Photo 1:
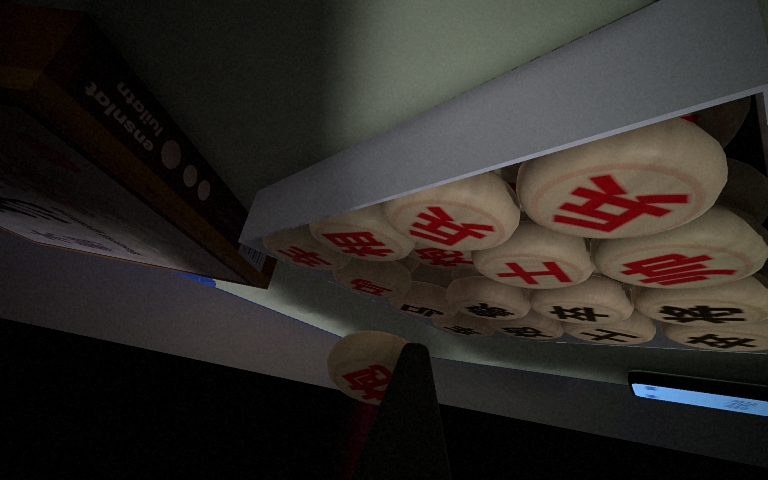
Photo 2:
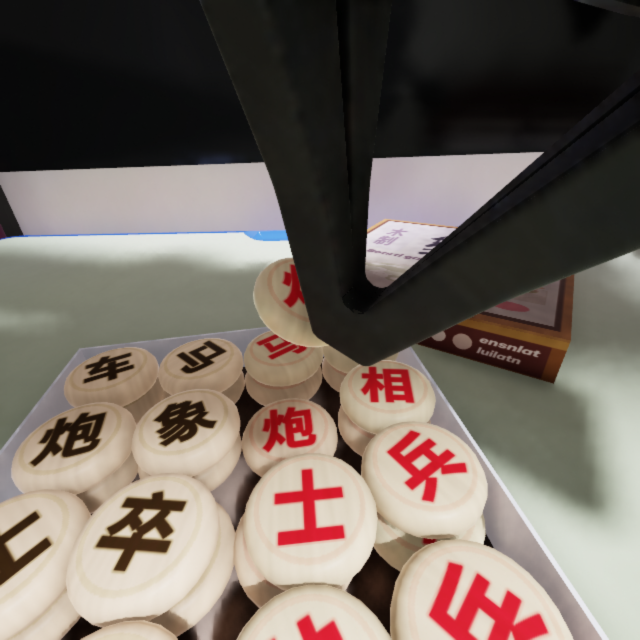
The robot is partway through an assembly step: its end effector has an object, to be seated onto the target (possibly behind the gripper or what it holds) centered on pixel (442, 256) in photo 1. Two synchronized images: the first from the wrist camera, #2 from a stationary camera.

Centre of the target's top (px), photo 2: (288, 427)
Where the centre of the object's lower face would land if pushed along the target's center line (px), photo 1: (402, 251)
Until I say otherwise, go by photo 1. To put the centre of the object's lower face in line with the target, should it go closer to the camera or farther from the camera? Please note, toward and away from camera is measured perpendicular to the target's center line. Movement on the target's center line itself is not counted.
Closer
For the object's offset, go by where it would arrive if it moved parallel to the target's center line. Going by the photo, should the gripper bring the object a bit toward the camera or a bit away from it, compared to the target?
A bit toward the camera, 1.6 mm.
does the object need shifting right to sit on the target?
yes
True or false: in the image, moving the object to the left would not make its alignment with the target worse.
False
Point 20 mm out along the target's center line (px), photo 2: (281, 370)
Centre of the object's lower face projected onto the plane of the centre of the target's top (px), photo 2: (309, 398)
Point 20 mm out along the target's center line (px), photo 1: (432, 324)
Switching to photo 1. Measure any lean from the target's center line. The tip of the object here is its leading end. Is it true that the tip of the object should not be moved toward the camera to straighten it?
No
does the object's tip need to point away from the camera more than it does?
no
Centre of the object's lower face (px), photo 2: (302, 310)
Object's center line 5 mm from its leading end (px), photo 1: (377, 373)
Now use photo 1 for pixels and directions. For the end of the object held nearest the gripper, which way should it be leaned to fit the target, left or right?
left
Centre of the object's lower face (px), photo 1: (380, 356)
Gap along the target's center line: 30.8 mm
